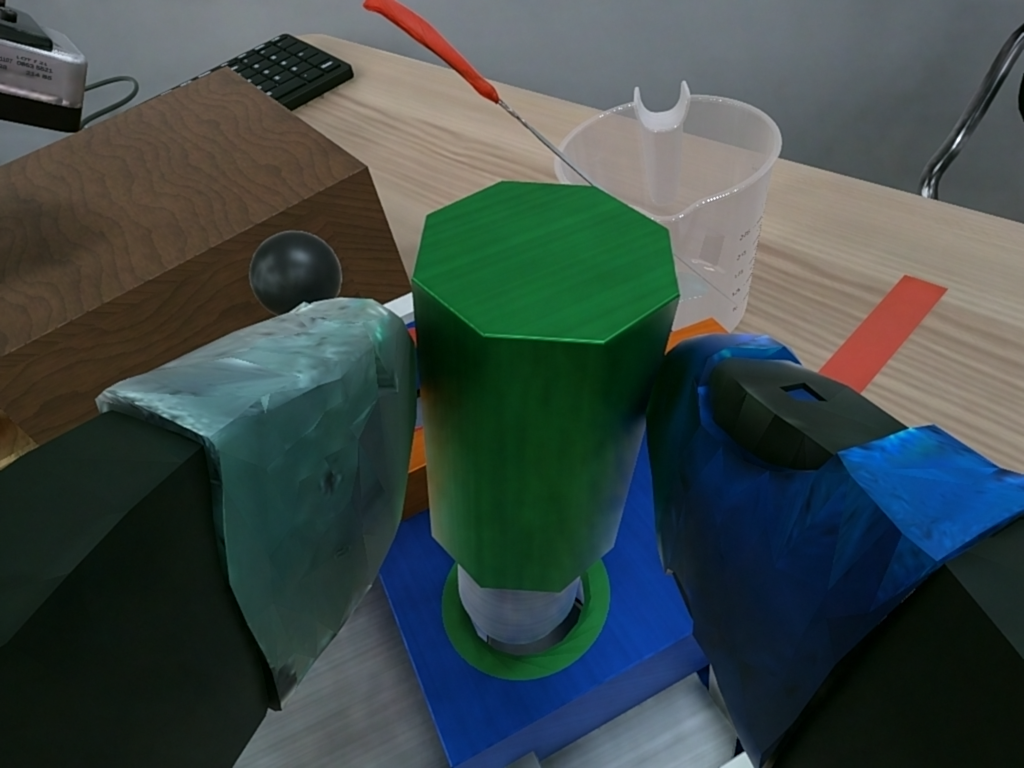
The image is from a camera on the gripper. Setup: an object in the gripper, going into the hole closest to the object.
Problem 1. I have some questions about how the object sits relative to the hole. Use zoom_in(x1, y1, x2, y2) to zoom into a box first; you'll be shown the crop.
zoom_in(160, 178, 750, 768)
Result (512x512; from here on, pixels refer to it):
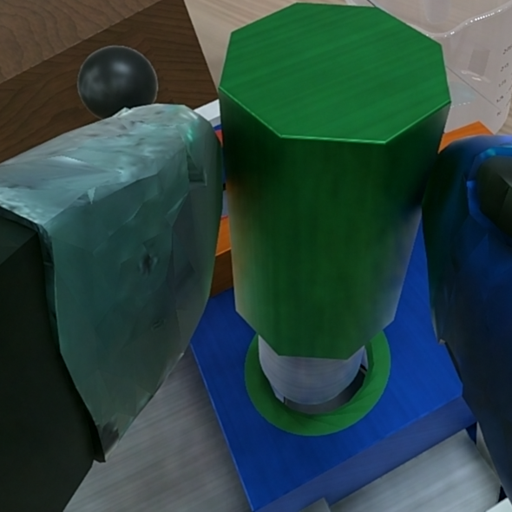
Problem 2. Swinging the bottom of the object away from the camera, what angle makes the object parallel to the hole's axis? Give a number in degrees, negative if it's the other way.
-4
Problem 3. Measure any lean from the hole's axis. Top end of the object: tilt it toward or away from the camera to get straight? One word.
away
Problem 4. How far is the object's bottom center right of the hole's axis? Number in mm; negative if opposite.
-1.4
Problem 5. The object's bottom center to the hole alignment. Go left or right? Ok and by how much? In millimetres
1.4 mm right
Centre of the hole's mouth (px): [316, 361]
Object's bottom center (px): [309, 364]
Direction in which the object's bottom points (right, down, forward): [-0.04, 0.68, 0.73]
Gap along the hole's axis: 6.1 mm
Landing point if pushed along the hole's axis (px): [315, 380]
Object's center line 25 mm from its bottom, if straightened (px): [278, 284]
